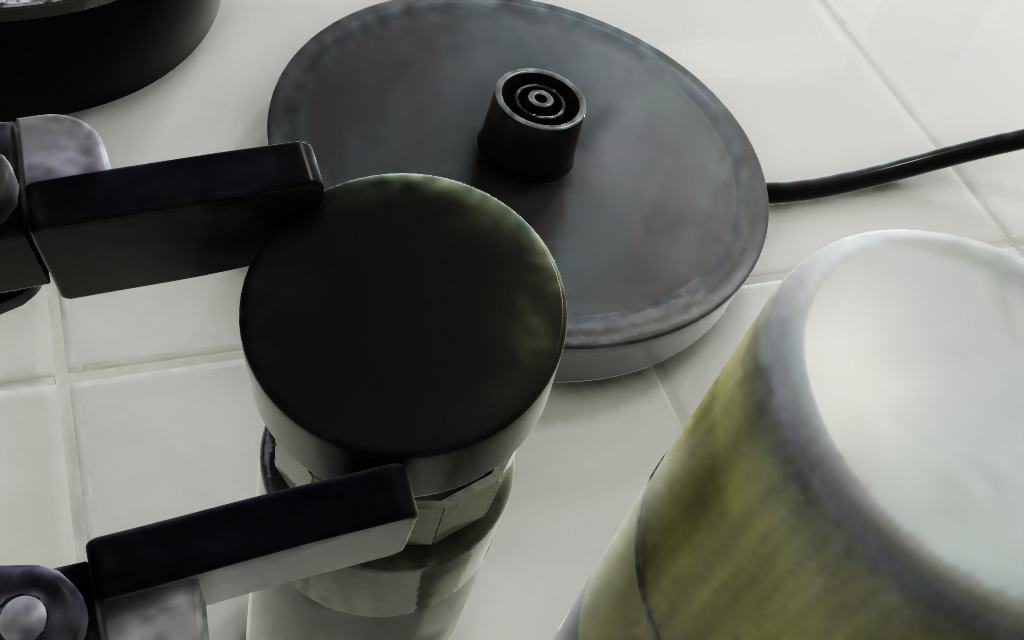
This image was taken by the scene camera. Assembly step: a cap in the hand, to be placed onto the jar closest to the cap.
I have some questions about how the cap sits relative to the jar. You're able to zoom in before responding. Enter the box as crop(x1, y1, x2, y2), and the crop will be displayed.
crop(180, 120, 640, 580)
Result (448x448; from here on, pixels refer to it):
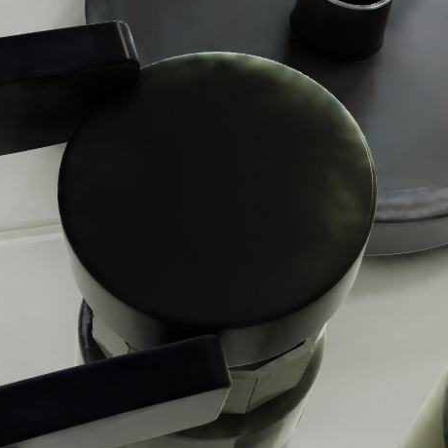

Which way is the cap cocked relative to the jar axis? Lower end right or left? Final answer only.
right

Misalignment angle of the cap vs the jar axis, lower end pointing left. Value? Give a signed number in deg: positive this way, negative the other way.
-5

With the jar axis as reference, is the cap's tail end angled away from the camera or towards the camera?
towards

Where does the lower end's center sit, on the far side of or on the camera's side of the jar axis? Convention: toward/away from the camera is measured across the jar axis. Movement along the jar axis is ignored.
camera's side
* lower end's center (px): [217, 228]
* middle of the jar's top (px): [217, 274]
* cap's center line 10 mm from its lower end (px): [219, 193]
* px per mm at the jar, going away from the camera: 5.2
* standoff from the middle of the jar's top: 13.0 mm
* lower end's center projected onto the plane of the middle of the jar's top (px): [206, 277]
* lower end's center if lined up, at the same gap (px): [229, 225]
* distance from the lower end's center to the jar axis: 1.9 mm
